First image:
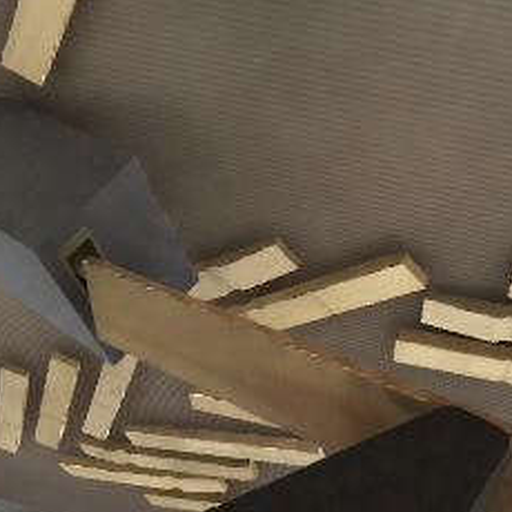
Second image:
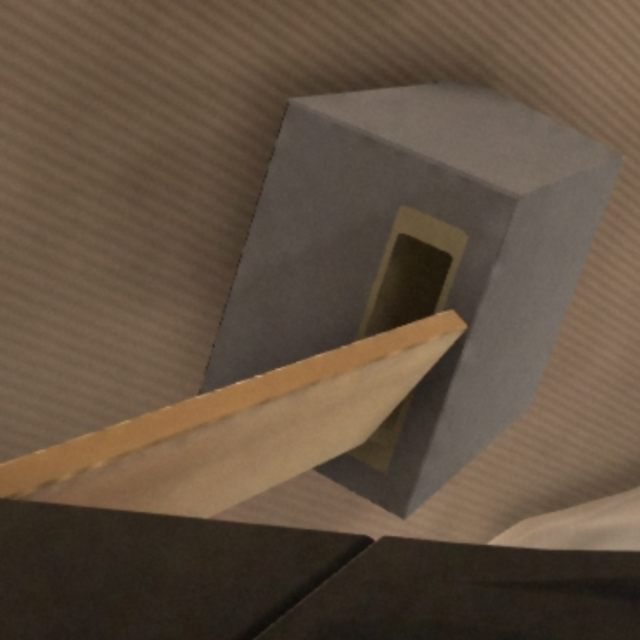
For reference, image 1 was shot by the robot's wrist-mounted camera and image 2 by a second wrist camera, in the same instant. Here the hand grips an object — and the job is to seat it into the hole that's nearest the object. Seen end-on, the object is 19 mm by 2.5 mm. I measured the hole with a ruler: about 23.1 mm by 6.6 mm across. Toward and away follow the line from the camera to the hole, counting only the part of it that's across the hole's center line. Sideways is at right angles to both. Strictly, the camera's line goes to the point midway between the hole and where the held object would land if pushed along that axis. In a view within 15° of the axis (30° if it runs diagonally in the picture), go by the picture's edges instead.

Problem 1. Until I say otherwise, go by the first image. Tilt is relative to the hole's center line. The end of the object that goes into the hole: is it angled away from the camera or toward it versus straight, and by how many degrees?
Toward the camera, 2°
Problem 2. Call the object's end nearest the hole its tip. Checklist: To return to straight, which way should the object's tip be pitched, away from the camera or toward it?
The tip should be pitched 2° away from the camera.
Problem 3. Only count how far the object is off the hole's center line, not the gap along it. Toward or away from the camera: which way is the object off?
Toward the camera
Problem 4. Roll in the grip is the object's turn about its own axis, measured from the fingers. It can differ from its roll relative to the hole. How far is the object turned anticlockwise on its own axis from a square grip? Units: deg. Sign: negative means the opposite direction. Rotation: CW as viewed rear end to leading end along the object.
-22
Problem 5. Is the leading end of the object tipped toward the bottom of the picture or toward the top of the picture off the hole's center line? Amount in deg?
6° down
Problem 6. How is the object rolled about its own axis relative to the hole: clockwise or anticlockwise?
Clockwise
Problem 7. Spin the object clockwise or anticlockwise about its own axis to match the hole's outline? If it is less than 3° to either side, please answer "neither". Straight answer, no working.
Anticlockwise
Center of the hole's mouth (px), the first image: [101, 285]
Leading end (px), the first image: [95, 298]
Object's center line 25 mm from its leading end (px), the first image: [183, 337]
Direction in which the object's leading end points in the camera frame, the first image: [-0.73, -0.31, 0.61]
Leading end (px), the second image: [406, 378]
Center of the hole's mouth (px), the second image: [393, 340]
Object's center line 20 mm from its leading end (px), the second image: [300, 422]
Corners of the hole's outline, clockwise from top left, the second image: [399, 230], [454, 255], [387, 448], [335, 420]
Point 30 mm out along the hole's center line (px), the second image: [255, 417]
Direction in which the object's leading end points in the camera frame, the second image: [0.53, -0.04, 0.84]
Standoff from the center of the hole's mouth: 3.5 mm
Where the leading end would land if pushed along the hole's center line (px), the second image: [418, 370]
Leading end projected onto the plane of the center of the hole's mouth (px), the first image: [85, 292]
